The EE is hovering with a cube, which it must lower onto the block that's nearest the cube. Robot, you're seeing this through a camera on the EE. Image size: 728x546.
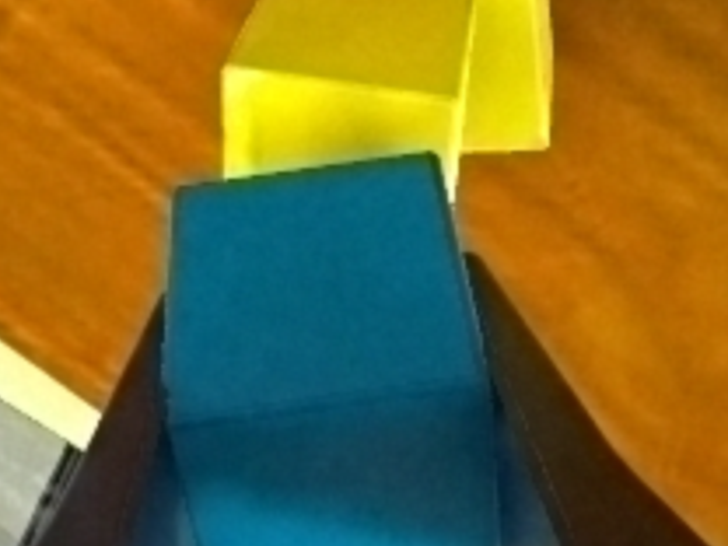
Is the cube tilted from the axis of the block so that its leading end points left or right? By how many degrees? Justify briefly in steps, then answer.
Leading end at (320, 260)
20 mm back along its center line: (335, 415)
If it were straight, that would be at (283, 393)
The difference has a component of 56.3 px right
At about 10.27 px/mm, that's 56.3 / 10.27 = 5.5 mm
Its tail end leans asin(5.5 / 20) = 16° that way, so its leading end points left
So: 16° left
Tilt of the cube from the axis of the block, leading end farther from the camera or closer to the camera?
Closer
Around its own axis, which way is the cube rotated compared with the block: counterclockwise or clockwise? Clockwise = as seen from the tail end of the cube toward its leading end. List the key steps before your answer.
Across its leading end, its midline runs from (194, 278) to (447, 243)
Matched to the block, that would run from (192, 265) to (446, 255)
So it's rolled about 8° counterclockwise
So: Counterclockwise
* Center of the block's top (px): (335, 189)
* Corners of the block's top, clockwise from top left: (219, 66), (462, 95), (443, 305), (221, 272)
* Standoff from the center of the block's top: 13.8 mm
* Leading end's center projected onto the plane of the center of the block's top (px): (340, 188)
